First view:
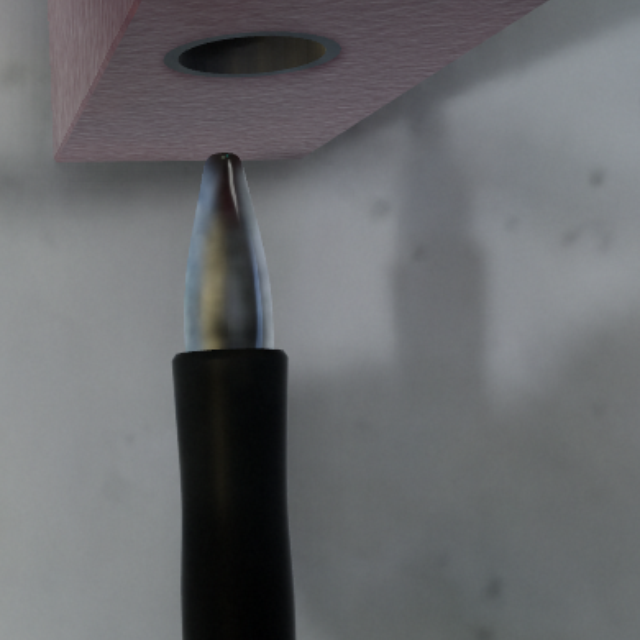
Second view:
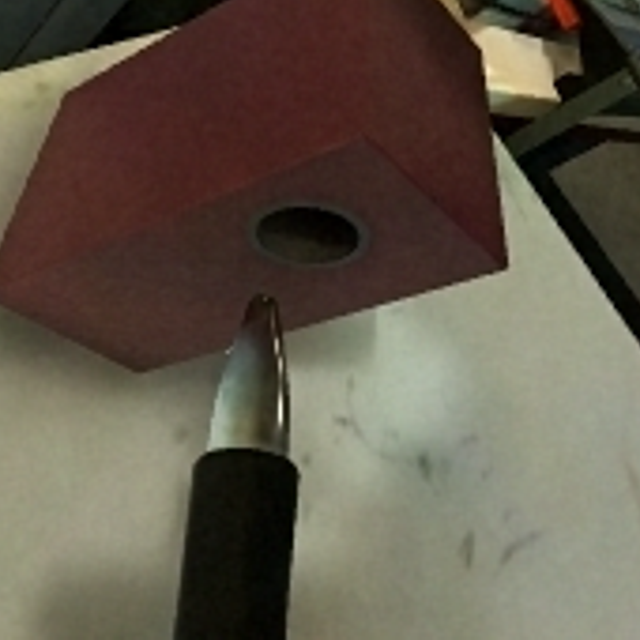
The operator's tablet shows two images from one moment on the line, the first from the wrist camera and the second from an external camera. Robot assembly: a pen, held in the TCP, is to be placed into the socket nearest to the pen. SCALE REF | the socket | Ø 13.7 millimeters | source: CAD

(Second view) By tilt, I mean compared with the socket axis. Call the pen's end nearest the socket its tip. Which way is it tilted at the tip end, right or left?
left
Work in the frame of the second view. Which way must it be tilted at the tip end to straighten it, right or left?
right
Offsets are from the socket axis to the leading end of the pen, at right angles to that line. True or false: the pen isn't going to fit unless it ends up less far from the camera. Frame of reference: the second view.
True
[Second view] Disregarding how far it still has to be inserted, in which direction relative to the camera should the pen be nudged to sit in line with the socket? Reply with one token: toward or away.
toward
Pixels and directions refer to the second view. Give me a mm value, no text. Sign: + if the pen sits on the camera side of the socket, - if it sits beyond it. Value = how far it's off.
-1.7
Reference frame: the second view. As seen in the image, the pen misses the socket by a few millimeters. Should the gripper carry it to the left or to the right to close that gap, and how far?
To the right, 4.7 mm
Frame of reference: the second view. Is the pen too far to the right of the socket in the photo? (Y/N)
N
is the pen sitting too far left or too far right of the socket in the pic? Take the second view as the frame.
too far left
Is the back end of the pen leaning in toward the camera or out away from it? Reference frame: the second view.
toward
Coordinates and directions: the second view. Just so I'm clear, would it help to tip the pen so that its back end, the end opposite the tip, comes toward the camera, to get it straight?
No
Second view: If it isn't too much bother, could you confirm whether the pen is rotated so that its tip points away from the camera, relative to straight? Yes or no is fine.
Yes
